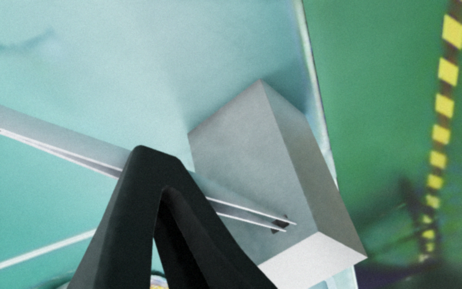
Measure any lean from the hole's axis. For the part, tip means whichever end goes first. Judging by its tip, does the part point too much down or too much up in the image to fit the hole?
up
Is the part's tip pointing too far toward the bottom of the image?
No
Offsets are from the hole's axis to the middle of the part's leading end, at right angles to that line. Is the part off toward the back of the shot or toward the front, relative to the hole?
Toward the front
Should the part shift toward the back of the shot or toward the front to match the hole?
Toward the back
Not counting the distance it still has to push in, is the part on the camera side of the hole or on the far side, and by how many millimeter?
On the camera side, 7.4 mm.
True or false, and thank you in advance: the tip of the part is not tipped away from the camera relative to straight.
True
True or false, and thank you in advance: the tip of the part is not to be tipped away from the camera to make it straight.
False
